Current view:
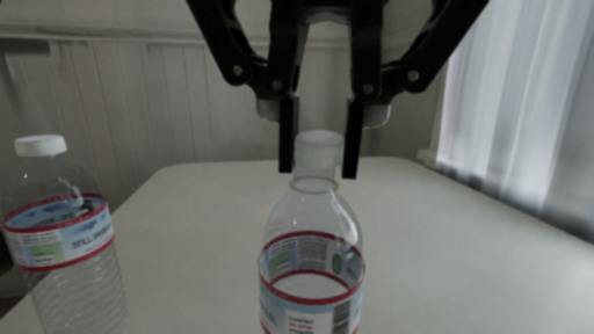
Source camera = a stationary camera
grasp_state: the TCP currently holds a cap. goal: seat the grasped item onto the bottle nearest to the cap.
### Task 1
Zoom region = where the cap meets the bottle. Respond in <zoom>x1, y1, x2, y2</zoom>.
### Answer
<zoom>290, 100, 410, 220</zoom>
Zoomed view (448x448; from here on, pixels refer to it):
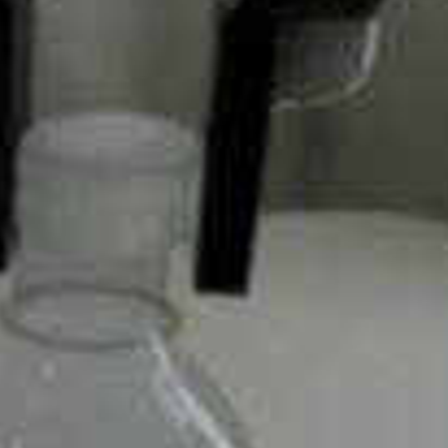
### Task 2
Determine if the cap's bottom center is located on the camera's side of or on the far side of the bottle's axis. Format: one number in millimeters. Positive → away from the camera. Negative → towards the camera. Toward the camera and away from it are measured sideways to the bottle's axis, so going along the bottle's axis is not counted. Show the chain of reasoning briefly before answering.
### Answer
Bottom at x=108, y=214, bottle at x=91, y=247
Gap along the axis ≈ 4.5 mm
Pushed straight on, it lands at x=107, y=243
Its miss has a component of 5.0 px away from the camera
Scale that way ≈ 1.93 px/mm
Offset = 5.0 / 1.93 = 2.6 mm
=> 2.6
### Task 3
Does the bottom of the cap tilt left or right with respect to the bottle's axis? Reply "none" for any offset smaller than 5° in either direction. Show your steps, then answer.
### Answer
Bottom at x=108, y=214
10 mm back along its center line: x=111, y=151
If it were straight, that would be at x=110, y=148
The difference has a component of 0.5 px right
At about 6.99 px/mm, that's 0.5 / 6.99 = 0.1 mm
Its rear end leans asin(0.1 / 10) = 1° that way, so its bottom points left
=> none
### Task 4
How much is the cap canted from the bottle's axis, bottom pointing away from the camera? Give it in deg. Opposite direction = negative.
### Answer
10
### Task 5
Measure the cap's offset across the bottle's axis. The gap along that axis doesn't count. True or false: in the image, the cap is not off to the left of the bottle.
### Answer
True
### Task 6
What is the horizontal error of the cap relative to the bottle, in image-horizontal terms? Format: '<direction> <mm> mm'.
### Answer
right 2.2 mm
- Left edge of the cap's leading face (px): x=12, y=210
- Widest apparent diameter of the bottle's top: 153 px
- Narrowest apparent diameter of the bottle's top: 44 px
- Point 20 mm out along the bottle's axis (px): x=96, y=112
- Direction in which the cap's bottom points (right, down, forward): [-0.01, 0.89, 0.46]
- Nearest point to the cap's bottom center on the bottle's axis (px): x=92, y=218
